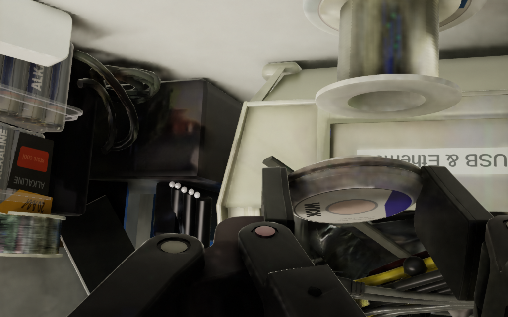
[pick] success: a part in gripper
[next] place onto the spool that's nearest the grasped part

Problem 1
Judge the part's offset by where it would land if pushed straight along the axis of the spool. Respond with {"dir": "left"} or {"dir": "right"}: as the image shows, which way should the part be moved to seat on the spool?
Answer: {"dir": "right"}

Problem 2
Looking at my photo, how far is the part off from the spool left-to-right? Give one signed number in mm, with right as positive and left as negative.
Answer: -10.4 mm

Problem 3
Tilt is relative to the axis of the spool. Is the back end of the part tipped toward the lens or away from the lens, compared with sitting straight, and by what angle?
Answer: Toward the lens, 12°

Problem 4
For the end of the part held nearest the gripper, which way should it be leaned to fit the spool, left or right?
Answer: left

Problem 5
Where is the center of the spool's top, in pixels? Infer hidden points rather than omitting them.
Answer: (385, 102)

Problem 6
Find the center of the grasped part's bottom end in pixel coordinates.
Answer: (349, 171)

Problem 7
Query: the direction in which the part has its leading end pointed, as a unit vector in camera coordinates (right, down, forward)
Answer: [-0.02, -0.92, 0.39]

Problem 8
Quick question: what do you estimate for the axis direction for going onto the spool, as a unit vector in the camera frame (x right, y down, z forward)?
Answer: [0.05, -0.98, 0.17]

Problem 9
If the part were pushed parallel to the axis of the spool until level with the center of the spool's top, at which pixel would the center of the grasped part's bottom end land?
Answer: (351, 104)

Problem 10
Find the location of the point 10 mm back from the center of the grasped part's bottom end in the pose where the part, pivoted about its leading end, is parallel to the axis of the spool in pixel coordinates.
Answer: (348, 204)
